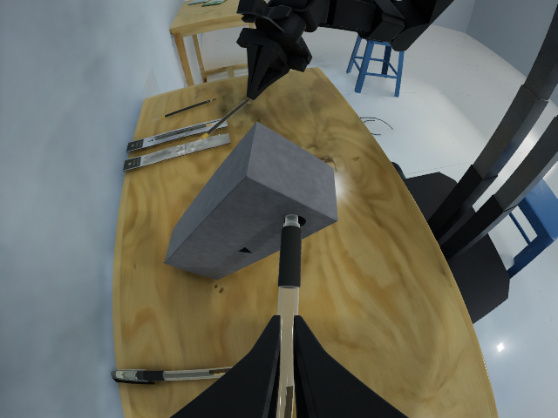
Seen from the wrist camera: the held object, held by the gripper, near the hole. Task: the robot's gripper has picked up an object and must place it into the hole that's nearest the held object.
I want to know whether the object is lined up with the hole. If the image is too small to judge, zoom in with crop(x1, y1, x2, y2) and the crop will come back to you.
crop(230, 180, 360, 310)
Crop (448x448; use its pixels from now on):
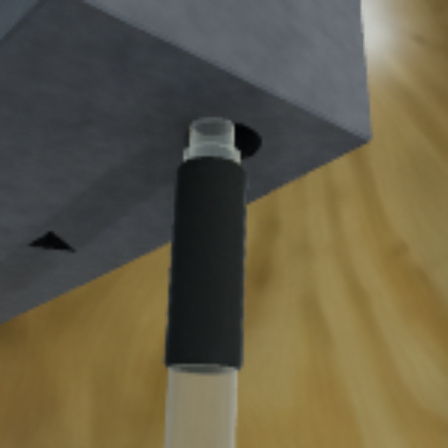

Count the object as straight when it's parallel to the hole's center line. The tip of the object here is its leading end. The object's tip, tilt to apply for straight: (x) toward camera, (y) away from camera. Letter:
y

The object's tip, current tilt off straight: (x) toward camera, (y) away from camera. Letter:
x

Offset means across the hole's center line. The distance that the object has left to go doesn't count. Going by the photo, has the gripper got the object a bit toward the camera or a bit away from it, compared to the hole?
A bit toward the camera, 7.4 mm.

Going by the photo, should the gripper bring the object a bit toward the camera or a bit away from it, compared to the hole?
A bit away from the camera, 7.4 mm.
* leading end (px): [212, 126]
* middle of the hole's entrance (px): [222, 142]
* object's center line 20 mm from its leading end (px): [207, 252]
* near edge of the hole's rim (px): [223, 121]
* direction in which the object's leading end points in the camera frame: [0.05, -0.90, 0.44]
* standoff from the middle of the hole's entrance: 1.6 mm
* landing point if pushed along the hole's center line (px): [213, 117]
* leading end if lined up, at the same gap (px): [222, 150]
